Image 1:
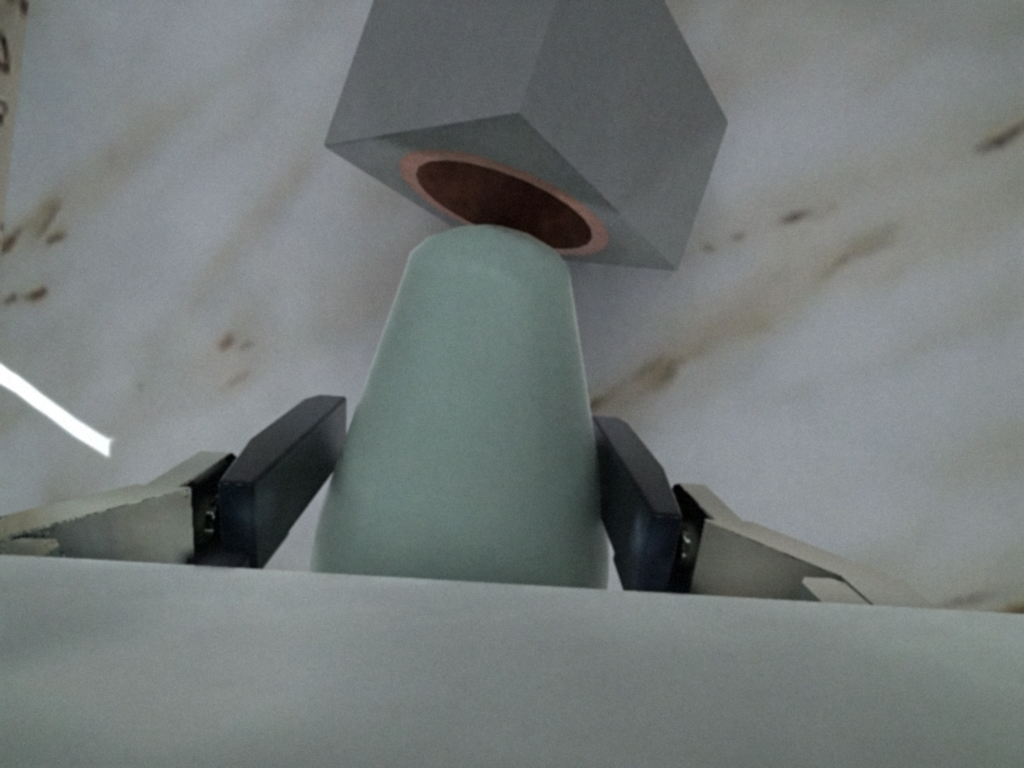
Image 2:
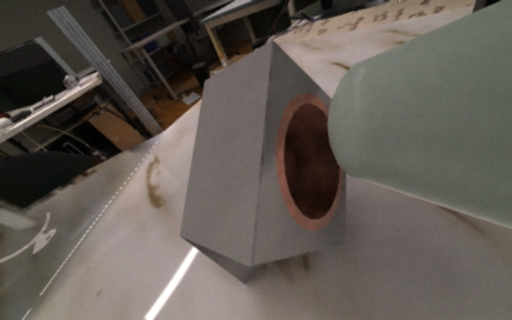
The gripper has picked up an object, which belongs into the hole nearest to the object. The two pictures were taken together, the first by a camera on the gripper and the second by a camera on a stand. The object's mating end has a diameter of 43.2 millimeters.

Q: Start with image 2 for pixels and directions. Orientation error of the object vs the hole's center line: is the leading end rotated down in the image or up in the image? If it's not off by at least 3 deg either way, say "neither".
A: up
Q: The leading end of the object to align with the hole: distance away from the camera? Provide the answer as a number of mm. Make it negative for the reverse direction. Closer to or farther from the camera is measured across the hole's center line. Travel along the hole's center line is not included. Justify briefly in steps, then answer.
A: Image 2: leading end at (327, 124), hole at (317, 160)
Image 1: leading end at (495, 225), hole at (504, 210)
Let g be the gap along the axis, d the offset away from image 2's camera, and s the offset downward in image 2
s ≈ -12.6 mm
In image 2 it looks 4.1 mm out along the axis: 0.9 g + 0.44 d + 0.04 s = 4.1
In image 1 it looks -0.8 mm across the axis (right is positive): 0.92 d - 0.39 s = -0.8
Solving: g = 8.2 mm, d = -6.2 mm
So: +6.2
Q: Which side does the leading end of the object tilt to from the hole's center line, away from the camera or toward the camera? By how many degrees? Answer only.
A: toward, 18 deg
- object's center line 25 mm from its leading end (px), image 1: (483, 340)
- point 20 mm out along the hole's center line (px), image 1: (477, 289)
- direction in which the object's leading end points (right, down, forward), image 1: [0.11, -0.96, -0.25]
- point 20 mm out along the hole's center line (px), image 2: (376, 157)
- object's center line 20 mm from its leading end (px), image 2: (400, 120)
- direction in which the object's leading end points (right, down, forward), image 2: [-0.90, -0.03, 0.43]
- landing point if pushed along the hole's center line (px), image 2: (305, 128)
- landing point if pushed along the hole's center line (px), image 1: (507, 189)
